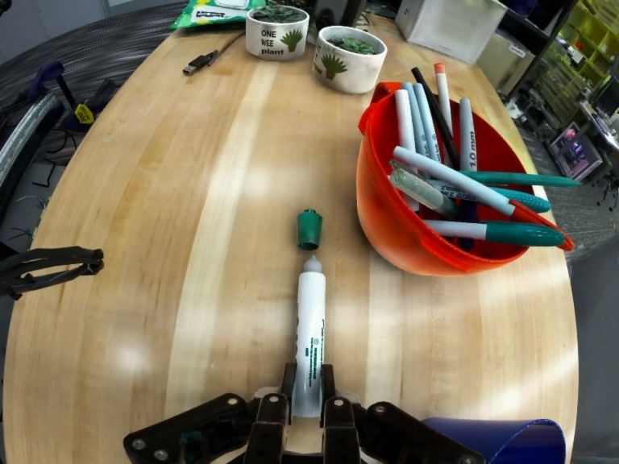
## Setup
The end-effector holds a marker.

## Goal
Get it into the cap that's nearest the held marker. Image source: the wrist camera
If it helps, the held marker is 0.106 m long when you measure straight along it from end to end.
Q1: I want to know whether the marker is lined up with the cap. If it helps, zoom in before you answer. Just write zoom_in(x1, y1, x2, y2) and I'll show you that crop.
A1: zoom_in(270, 220, 390, 340)
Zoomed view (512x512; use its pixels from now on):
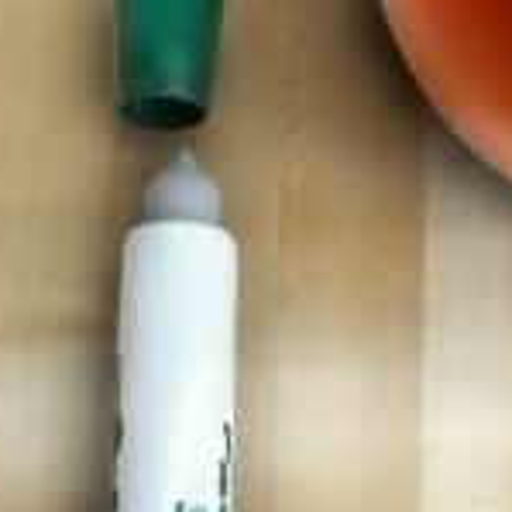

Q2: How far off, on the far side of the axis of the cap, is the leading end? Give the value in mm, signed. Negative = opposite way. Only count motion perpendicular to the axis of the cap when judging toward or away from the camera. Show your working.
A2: Leading end at (184, 146), cap at (163, 113)
Gap along the axis ≈ 5.7 mm
Pushed straight in, it lands at (185, 114)
Its miss has a component of 0.3 px toward the camera
Scale that way ≈ 2.36 px/mm
Offset = 0.3 / 2.36 = 0.1 mm
Final answer: -0.1

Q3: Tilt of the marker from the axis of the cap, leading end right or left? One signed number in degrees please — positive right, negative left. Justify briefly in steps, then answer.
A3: Leading end at (184, 146)
50 mm back along its center line: (172, 461)
If it were straight, that would be at (171, 462)
The difference has a component of 0.5 px right
At about 6.82 px/mm, that's 0.5 / 6.82 = 0.1 mm
Its rear end leans asin(0.1 / 50) = 0° that way
Final answer: 0

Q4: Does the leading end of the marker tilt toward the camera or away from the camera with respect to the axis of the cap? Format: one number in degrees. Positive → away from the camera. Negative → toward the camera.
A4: 1

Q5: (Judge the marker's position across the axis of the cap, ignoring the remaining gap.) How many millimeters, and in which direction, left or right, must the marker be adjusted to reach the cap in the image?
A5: 3.5 mm, left

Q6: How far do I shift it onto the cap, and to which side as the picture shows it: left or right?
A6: 3.5 mm to the left
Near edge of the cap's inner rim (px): (163, 96)
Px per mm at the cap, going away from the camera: 2.4
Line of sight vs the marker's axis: 68°
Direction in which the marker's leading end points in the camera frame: [0.04, -0.90, 0.44]
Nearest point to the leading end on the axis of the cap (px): (161, 146)
